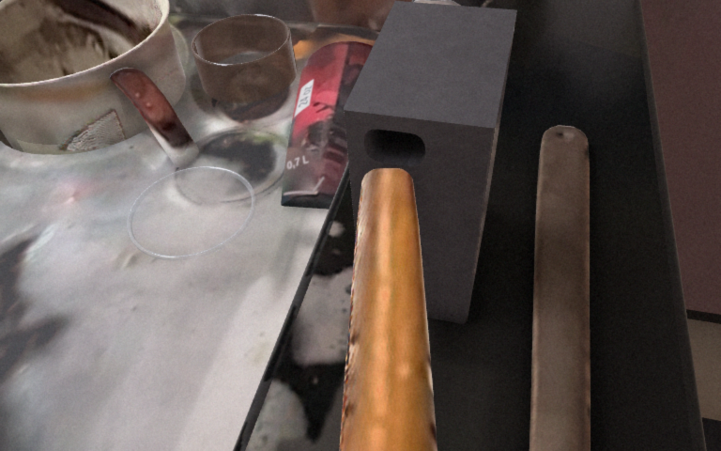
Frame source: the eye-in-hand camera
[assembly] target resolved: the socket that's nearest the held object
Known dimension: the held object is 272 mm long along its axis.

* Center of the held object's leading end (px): (387, 180)
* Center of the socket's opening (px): (394, 148)
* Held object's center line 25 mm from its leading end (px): (388, 276)
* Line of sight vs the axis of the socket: 41.7°
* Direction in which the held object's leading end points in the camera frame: [0.03, -0.77, 0.64]
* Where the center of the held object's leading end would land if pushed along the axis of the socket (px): (401, 139)

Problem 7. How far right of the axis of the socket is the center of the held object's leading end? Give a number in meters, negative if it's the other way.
0.001

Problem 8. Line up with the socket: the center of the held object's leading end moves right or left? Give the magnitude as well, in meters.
0.001 m left

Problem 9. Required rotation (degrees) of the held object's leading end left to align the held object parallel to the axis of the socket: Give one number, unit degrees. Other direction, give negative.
-13.9

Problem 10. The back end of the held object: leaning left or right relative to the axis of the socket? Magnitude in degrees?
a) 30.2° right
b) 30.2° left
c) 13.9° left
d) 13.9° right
d

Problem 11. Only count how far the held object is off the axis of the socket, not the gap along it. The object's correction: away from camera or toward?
Away from the camera.
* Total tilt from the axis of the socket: 14.0°
